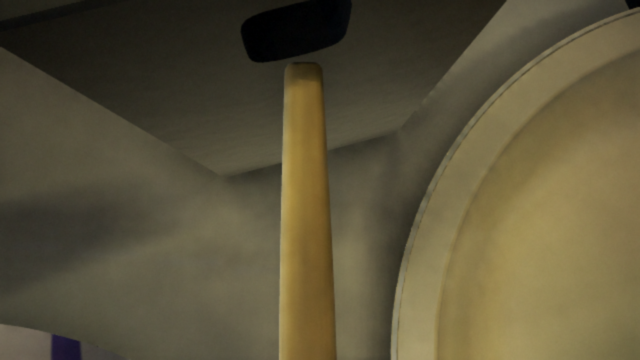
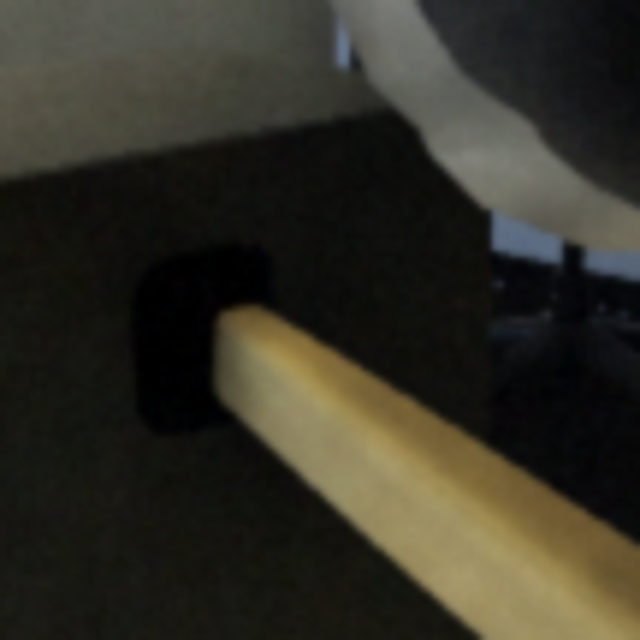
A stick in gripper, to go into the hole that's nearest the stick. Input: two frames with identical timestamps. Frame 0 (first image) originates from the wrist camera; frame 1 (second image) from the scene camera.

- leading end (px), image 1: [303, 71]
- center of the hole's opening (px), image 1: [297, 32]
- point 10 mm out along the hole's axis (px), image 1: [326, 138]
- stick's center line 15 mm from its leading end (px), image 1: [306, 242]
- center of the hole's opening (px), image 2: [206, 338]
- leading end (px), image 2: [239, 352]
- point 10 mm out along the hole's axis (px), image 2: [318, 385]
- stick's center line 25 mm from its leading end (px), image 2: [480, 535]
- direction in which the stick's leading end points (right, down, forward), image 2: [-0.29, -0.24, 0.93]
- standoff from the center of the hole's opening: 3.7 mm
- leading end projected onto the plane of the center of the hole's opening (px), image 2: [201, 336]
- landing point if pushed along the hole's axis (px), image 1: [292, 32]
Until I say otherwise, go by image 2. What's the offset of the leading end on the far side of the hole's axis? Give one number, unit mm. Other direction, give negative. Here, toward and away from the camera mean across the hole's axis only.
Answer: -0.4
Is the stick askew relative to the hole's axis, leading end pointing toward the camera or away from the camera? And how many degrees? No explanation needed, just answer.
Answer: away, 12.4 degrees
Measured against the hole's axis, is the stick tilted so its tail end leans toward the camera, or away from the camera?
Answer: toward
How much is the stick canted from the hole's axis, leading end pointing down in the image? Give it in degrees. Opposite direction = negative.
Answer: -6.6
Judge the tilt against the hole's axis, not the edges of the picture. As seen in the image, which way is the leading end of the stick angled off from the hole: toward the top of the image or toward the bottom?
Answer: top
